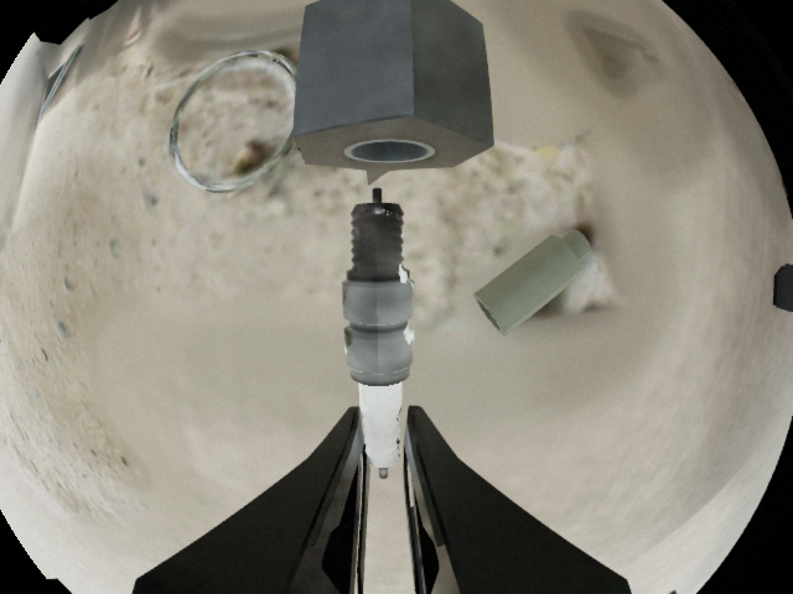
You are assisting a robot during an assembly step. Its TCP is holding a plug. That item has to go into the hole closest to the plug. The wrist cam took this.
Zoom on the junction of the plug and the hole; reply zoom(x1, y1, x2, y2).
zoom(100, 20, 590, 510)
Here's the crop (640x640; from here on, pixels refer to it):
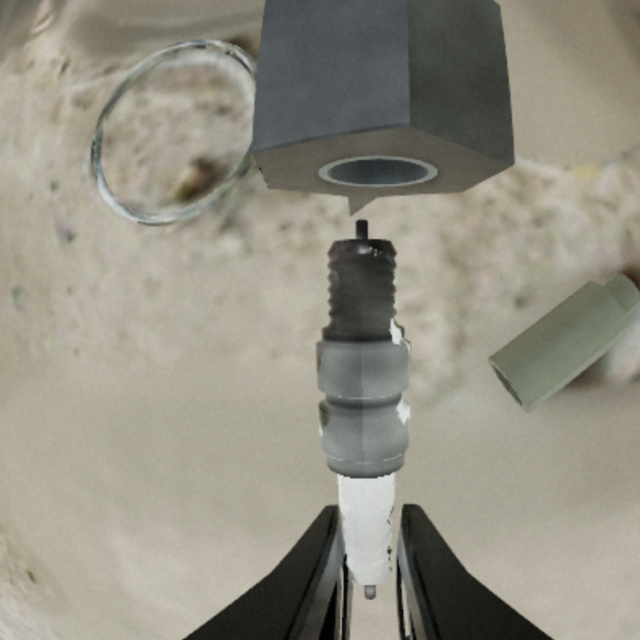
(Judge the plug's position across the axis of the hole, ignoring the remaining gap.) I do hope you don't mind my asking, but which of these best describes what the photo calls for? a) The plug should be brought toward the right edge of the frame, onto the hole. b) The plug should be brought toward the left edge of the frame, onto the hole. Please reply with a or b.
a
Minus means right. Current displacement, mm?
3.3 mm
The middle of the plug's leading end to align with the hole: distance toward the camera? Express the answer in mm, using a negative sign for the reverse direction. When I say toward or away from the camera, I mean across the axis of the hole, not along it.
-11.8
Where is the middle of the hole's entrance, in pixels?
(378, 173)
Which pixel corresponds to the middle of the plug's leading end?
(361, 218)
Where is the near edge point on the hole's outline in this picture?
(379, 158)
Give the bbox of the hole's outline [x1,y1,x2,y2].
[327, 158, 428, 184]
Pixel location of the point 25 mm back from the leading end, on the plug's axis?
(363, 348)
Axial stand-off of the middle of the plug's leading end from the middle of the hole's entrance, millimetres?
12.1 mm
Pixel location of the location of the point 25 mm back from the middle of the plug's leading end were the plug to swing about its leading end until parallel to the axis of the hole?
(363, 348)
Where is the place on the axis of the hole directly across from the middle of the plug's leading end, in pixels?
(378, 226)
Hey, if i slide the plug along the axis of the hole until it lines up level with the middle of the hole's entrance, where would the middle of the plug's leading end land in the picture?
(361, 158)
